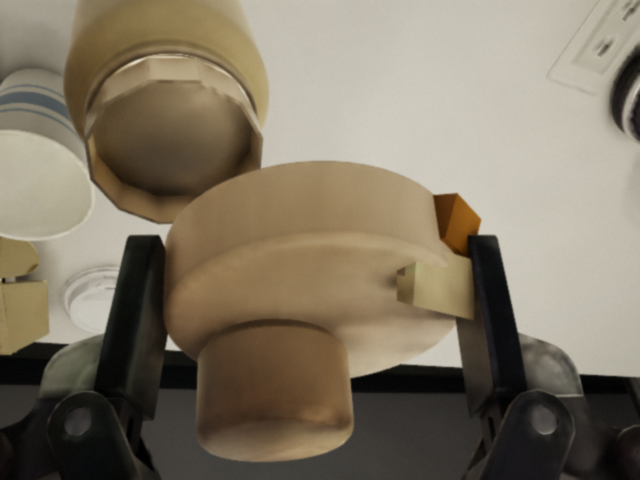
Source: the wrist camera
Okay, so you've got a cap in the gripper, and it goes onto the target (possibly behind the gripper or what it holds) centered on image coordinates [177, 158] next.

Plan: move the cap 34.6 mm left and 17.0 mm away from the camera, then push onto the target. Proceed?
Not yet. Tilt the cap's tail end 10 degrees right and 11 degrees towards the camera, pivoting on its leading end. Then make that move, and push it straight on.
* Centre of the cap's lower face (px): [311, 255]
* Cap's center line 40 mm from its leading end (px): [322, 401]
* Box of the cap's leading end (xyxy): [166, 155, 453, 322]
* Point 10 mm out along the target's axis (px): [179, 173]
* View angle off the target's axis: 34 degrees
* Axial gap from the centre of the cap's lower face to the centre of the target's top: 82.9 mm
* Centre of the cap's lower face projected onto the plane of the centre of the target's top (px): [260, 103]
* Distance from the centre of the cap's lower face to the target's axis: 38.6 mm
